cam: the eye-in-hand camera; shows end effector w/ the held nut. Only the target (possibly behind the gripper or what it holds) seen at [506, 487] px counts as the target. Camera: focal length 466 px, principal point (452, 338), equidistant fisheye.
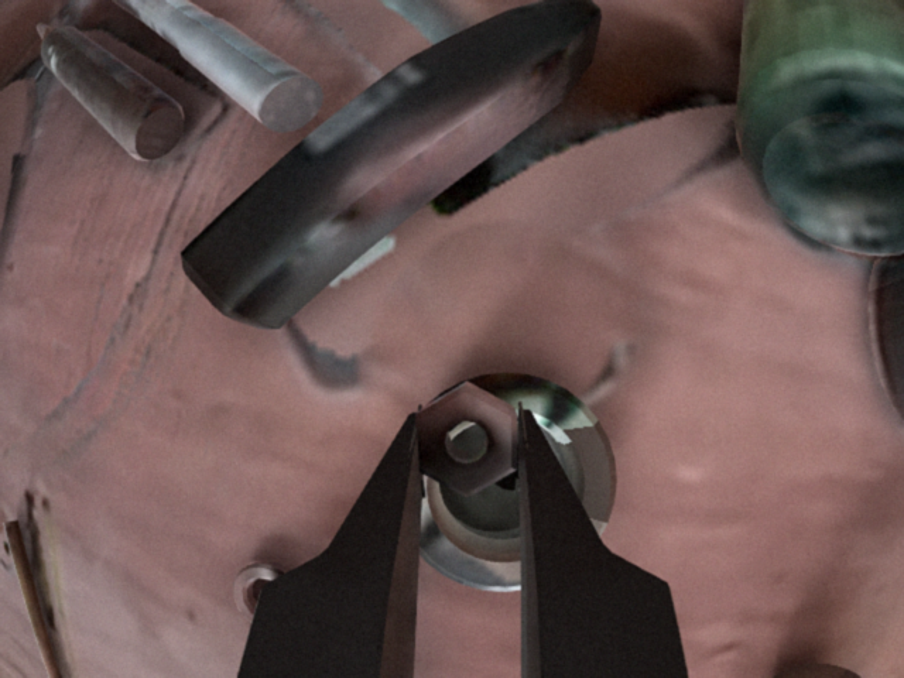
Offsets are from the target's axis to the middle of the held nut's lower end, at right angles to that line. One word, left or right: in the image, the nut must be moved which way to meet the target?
right
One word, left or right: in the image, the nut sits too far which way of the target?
left
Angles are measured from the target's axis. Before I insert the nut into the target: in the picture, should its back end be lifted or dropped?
Lifted
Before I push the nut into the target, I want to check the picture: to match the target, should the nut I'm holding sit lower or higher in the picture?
lower
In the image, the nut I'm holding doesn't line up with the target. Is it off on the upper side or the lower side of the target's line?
upper
